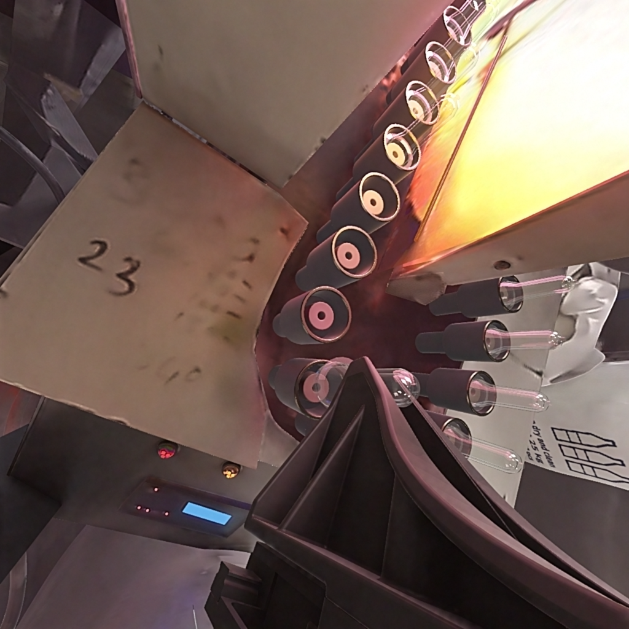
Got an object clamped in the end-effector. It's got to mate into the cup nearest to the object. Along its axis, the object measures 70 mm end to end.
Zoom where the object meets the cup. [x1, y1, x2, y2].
[250, 260, 480, 490]
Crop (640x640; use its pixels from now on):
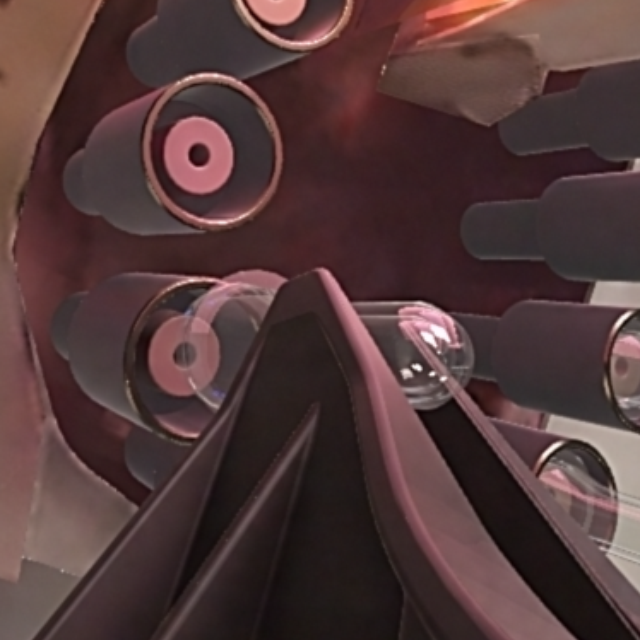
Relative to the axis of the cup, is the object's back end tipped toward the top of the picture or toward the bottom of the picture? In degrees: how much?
5° up
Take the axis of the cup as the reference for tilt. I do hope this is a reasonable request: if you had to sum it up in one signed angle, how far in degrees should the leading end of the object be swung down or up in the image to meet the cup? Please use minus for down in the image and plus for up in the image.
+5°
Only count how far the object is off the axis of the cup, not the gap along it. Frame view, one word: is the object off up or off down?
up
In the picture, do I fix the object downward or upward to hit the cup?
Fix it downward in the picture.
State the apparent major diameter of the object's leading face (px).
119
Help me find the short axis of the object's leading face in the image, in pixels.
102
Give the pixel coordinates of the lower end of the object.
(227, 347)
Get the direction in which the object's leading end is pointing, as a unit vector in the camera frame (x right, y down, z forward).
[-0.42, 0.20, 0.89]
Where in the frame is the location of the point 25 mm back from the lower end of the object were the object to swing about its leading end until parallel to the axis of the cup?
(289, 361)
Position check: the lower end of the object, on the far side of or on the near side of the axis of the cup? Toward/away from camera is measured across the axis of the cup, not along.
Near side
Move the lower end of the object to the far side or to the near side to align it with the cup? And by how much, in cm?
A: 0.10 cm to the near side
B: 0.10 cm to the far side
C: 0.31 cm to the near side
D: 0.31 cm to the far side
D
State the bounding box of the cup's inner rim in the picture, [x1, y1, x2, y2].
[135, 289, 262, 434]
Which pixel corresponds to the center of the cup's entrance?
(201, 360)
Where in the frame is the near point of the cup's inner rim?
(137, 344)
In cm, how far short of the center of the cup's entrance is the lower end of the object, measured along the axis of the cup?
1.66 cm
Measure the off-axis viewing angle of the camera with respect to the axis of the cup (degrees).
27
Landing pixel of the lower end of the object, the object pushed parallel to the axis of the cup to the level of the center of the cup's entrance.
(194, 339)
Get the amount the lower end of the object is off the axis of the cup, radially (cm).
0.53
